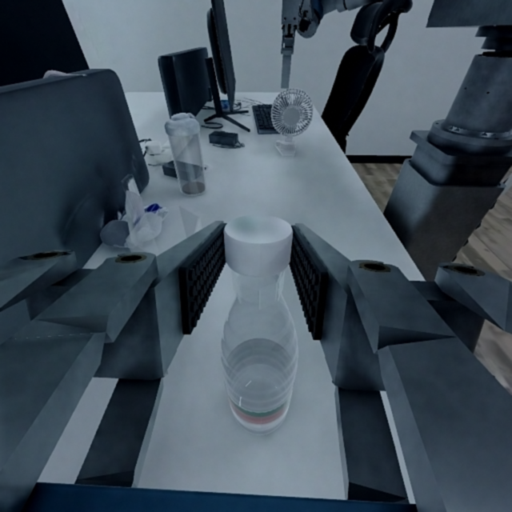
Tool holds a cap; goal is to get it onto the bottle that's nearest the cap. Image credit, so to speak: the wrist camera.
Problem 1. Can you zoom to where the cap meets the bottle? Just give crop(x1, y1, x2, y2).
crop(220, 190, 320, 290)
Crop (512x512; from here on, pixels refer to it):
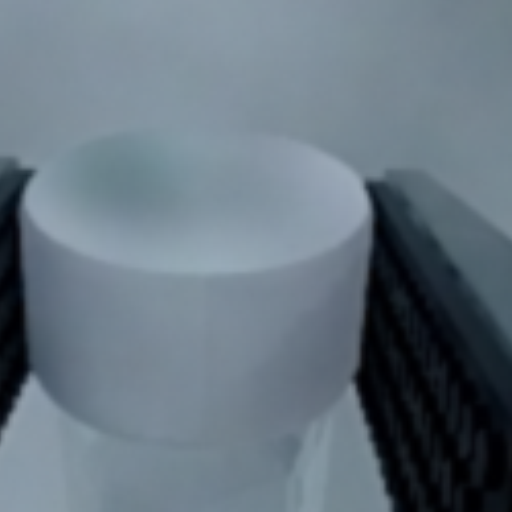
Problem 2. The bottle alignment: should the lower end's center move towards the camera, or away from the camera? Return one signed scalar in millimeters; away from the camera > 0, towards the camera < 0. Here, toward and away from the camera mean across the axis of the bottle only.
-3.0
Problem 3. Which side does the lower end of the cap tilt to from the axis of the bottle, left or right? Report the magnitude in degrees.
Left, 1°
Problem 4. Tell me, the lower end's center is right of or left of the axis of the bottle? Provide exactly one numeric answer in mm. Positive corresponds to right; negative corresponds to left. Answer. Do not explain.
-0.2
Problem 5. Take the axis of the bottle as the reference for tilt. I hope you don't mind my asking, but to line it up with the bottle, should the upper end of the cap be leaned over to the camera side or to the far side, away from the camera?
Camera side
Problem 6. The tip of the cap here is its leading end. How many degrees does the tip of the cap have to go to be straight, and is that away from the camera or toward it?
11°, away from the camera
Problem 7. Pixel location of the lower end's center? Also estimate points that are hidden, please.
(193, 359)
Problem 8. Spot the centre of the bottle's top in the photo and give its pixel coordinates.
(194, 411)
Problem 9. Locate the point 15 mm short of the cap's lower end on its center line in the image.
(196, 225)
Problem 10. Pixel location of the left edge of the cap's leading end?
(31, 357)
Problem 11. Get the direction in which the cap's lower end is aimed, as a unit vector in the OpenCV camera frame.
[-0.02, 0.86, 0.52]
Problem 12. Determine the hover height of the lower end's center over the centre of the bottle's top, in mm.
4.4 mm
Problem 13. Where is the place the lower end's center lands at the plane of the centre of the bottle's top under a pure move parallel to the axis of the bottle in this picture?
(193, 390)
